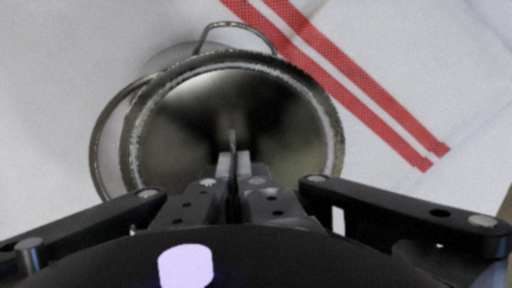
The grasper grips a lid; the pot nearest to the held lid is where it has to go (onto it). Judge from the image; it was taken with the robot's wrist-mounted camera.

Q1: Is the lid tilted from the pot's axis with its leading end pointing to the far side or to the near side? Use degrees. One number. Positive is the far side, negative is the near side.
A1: 1

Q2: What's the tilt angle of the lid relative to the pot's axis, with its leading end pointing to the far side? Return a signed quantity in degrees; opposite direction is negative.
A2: 1

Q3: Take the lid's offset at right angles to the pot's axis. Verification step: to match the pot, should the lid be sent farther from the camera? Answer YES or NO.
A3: YES

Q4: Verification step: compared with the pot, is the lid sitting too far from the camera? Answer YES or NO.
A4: NO

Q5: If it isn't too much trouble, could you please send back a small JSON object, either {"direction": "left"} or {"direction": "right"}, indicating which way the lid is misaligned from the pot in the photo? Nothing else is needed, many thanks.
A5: {"direction": "right"}

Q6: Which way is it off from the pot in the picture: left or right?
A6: Right

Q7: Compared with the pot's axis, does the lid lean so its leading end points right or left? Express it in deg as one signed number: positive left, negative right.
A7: 1

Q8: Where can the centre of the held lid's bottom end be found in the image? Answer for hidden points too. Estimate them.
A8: (234, 159)

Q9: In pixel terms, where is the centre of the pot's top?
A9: (197, 169)

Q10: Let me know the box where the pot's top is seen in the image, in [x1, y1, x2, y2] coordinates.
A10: [88, 65, 301, 250]

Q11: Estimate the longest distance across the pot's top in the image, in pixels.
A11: 214 px

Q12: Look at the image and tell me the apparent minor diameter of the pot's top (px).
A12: 184 px

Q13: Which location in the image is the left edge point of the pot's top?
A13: (87, 166)

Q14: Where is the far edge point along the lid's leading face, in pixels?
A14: (229, 236)

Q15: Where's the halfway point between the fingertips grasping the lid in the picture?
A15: (235, 171)

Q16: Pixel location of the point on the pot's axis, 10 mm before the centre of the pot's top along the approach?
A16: (196, 181)

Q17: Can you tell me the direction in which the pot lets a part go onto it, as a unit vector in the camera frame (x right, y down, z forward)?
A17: [-0.07, -0.45, 0.89]

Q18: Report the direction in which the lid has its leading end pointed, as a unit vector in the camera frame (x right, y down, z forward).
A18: [-0.09, -0.43, 0.90]

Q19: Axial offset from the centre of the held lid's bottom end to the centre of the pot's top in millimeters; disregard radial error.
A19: 2 mm

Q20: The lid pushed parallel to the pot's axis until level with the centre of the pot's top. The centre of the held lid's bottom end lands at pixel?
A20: (234, 157)
